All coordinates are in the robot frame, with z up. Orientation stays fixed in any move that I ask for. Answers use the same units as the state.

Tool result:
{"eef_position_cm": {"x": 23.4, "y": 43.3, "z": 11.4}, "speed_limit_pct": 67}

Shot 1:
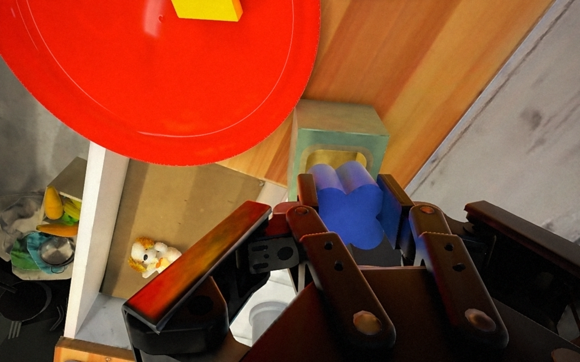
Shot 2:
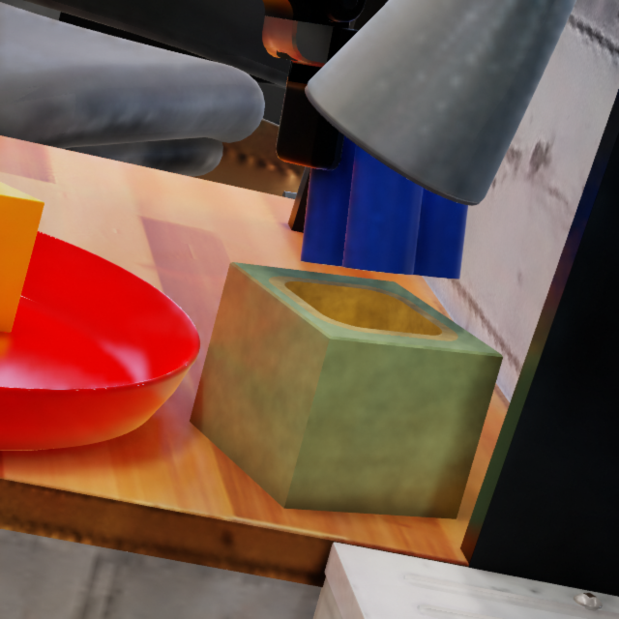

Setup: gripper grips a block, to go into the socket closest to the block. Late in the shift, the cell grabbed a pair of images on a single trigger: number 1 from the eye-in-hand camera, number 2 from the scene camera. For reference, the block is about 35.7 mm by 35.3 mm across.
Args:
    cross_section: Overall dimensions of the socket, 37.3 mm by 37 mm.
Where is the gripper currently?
{"x": 23.4, "y": 43.3, "z": 11.4}
